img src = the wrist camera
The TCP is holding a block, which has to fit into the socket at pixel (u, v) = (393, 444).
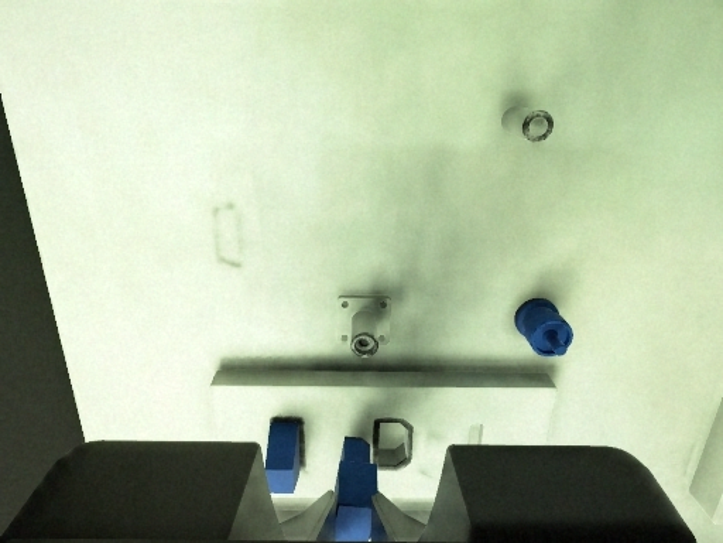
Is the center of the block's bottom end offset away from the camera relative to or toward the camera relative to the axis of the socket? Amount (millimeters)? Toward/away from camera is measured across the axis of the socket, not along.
toward, 1 mm
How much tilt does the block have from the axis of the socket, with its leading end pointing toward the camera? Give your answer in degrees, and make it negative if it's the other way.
+10
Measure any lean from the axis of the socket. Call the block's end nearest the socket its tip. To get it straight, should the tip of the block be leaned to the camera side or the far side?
Lean it 10° to the far side.
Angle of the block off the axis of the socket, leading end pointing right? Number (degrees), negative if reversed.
+2
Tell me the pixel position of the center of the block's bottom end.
(354, 455)
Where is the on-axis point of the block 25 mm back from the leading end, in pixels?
(353, 526)
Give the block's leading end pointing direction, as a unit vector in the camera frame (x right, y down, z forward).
[0.00, -0.52, 0.85]
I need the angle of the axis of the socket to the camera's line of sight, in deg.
42 deg
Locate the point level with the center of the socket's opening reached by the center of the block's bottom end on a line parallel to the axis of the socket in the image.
(354, 445)
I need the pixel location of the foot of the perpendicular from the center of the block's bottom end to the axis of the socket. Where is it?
(394, 454)
